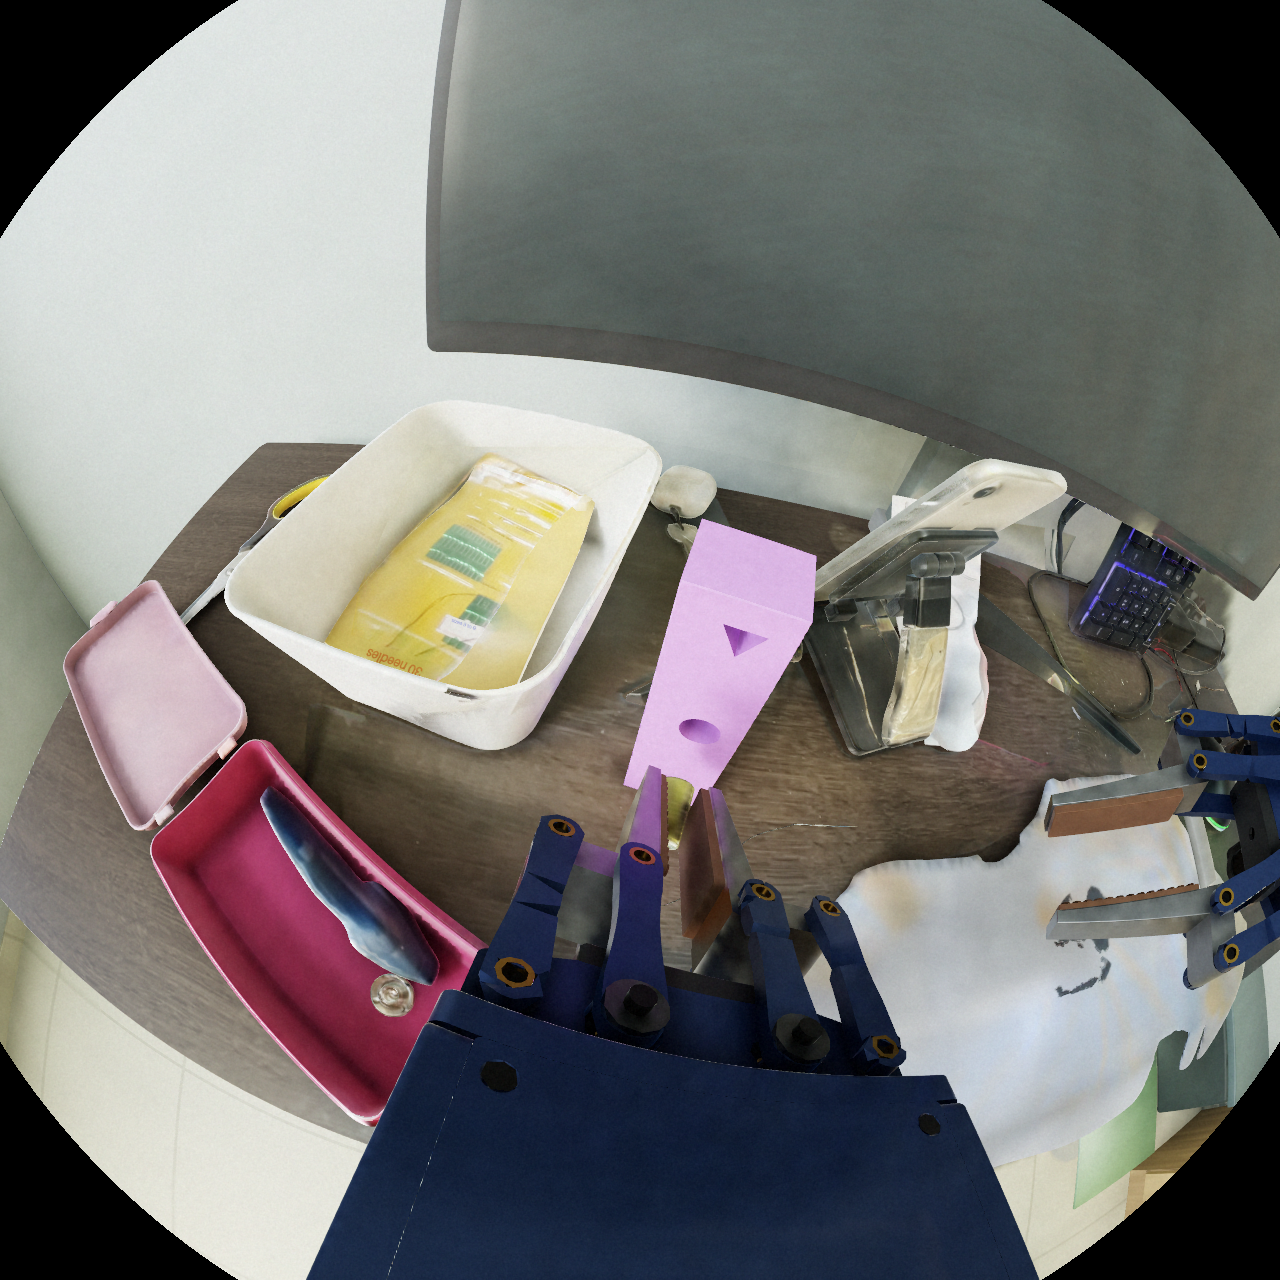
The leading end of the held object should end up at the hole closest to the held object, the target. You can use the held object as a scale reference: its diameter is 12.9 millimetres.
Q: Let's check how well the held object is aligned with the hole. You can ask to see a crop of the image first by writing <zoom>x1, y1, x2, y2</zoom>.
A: <zoom>620, 700, 760, 840</zoom>
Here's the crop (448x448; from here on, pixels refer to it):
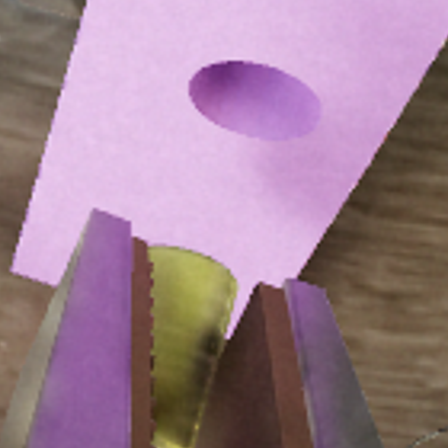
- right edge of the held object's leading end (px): [241, 280]
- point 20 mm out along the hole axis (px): [215, 250]
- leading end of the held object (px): [184, 265]
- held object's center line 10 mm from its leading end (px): [160, 350]

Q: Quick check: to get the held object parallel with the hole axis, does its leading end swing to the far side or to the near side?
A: far side
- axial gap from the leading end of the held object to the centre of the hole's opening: 23.0 mm
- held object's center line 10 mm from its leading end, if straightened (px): [161, 346]
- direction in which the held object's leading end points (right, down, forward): [0.28, -0.79, 0.55]
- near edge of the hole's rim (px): [265, 64]
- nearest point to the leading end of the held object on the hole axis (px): [208, 274]
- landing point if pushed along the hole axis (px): [232, 94]
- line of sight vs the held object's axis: 70°
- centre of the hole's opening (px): [255, 102]
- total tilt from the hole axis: 7°
